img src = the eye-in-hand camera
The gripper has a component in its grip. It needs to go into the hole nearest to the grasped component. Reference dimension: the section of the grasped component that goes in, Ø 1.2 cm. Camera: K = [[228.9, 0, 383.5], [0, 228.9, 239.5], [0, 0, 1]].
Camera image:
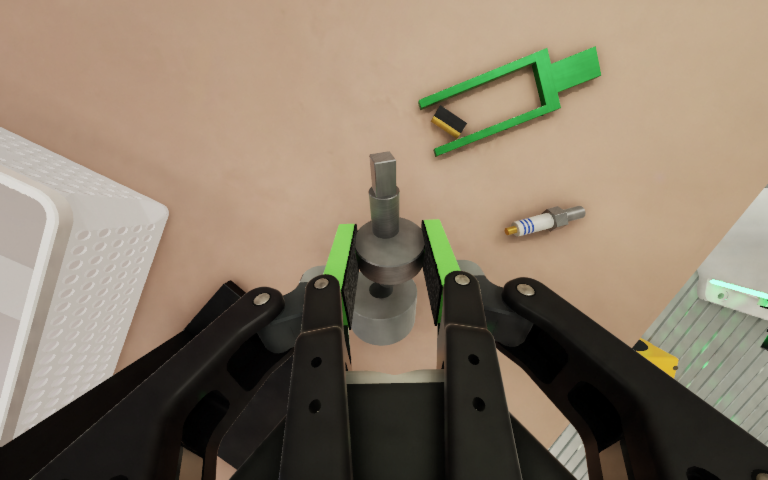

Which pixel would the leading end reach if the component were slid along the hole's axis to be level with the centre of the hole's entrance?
[388, 288]
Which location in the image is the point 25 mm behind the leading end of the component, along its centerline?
[386, 254]
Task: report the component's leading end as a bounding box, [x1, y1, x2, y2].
[378, 273, 397, 288]
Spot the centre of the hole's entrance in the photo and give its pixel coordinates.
[381, 289]
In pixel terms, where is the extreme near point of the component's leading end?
[388, 288]
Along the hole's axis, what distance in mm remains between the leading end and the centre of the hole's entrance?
7.6 mm
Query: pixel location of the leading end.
[388, 280]
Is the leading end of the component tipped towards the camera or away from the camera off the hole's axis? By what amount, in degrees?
9.8° away
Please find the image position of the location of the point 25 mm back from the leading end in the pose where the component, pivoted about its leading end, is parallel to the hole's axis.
[387, 249]
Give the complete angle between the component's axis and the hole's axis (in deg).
9.9
